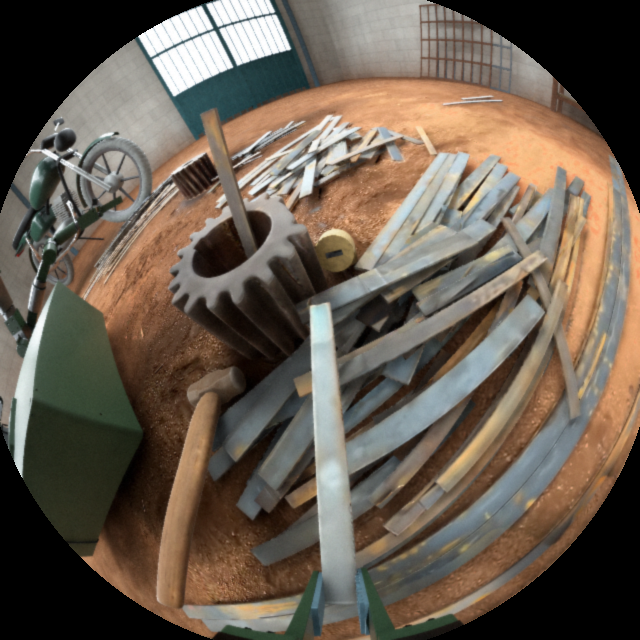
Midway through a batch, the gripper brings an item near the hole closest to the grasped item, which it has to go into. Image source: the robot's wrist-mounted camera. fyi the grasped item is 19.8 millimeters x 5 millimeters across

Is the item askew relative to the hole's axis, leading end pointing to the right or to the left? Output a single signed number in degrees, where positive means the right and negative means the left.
-14

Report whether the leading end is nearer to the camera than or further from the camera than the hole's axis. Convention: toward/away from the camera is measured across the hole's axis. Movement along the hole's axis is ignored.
further

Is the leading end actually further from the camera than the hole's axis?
yes

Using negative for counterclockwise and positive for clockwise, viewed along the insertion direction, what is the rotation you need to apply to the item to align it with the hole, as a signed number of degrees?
-8°

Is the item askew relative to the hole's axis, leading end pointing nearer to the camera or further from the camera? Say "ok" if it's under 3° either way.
nearer
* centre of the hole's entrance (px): (334, 254)
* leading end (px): (320, 305)
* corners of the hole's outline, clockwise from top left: (325, 253), (341, 249), (342, 254), (327, 258)
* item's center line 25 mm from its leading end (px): (321, 325)
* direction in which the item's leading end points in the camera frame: [-0.05, -0.74, 0.67]

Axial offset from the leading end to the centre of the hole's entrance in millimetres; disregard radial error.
Unclear from this far: roughly 111 to 146 mm. A closer look would settle it.
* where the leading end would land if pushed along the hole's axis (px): (333, 257)
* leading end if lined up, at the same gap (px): (320, 300)
